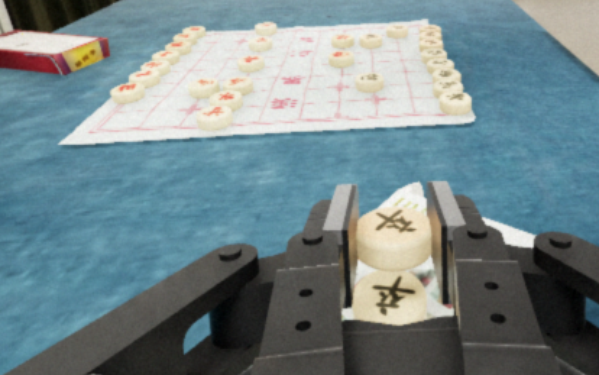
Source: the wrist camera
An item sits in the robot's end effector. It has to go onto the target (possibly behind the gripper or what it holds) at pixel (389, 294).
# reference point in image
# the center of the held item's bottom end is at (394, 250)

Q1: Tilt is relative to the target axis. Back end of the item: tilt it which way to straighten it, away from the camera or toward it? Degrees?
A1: Toward the camera, 11°
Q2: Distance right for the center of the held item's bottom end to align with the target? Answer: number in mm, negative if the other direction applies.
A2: -2.2
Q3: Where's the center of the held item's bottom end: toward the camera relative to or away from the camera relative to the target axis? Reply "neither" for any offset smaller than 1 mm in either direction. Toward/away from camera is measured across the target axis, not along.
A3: Away
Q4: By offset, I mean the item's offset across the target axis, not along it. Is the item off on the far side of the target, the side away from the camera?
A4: Yes
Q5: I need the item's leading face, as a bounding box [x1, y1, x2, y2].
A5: [355, 230, 433, 274]
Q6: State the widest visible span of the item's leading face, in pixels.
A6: 78 px
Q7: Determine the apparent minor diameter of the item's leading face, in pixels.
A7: 44 px
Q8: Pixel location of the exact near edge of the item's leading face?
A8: (395, 274)
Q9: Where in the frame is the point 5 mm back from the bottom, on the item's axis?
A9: (393, 236)
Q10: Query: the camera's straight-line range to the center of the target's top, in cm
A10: 17.1 cm
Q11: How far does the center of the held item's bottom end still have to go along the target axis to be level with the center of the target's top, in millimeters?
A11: 17.2 mm
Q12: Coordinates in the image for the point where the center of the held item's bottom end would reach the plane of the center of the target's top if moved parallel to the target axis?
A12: (395, 289)
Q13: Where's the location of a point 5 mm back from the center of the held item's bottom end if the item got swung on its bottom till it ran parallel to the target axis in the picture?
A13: (394, 238)
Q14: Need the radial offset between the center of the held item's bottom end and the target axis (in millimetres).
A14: 3.1 mm
